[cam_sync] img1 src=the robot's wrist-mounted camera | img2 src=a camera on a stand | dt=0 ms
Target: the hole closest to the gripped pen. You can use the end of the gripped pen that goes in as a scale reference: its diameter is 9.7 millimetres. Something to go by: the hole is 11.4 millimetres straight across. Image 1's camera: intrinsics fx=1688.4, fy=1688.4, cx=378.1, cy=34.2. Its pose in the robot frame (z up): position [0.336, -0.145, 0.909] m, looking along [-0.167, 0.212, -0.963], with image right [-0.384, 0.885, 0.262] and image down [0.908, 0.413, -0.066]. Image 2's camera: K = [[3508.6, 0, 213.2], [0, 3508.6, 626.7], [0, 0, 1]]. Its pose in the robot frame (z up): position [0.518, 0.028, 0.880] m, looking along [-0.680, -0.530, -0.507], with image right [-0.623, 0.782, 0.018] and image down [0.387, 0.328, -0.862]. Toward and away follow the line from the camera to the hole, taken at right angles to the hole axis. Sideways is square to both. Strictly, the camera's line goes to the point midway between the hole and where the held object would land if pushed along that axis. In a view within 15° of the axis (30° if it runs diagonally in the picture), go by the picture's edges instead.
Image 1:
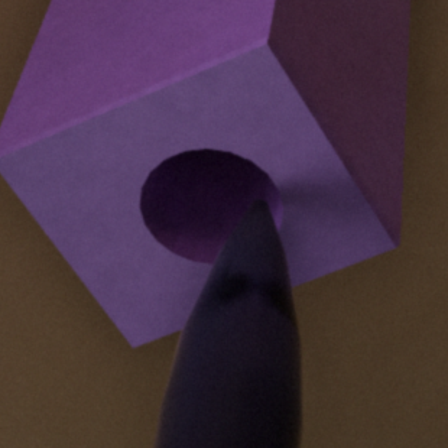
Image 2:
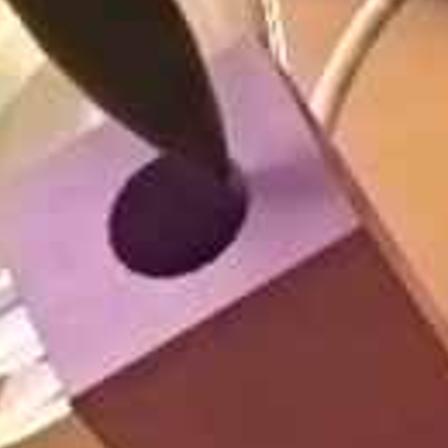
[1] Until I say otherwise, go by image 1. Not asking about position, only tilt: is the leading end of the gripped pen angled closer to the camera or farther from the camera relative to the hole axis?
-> Closer
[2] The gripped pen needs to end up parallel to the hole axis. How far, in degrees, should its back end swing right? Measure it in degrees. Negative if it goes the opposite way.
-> -1
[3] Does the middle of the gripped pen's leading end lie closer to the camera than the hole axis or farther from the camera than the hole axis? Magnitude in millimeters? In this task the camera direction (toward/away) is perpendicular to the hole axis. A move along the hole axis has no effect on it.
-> 2 mm closer
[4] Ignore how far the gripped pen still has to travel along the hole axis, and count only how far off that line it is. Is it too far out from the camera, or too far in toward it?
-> Too far in toward the camera, 2 mm.
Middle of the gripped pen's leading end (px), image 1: (259, 206)
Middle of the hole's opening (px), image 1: (211, 207)
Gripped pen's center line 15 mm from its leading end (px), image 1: (241, 341)
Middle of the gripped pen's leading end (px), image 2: (222, 174)
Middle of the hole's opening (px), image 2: (178, 212)
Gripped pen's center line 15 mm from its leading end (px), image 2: (143, 68)
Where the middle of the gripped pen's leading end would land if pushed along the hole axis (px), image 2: (231, 186)
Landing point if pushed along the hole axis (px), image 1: (262, 193)
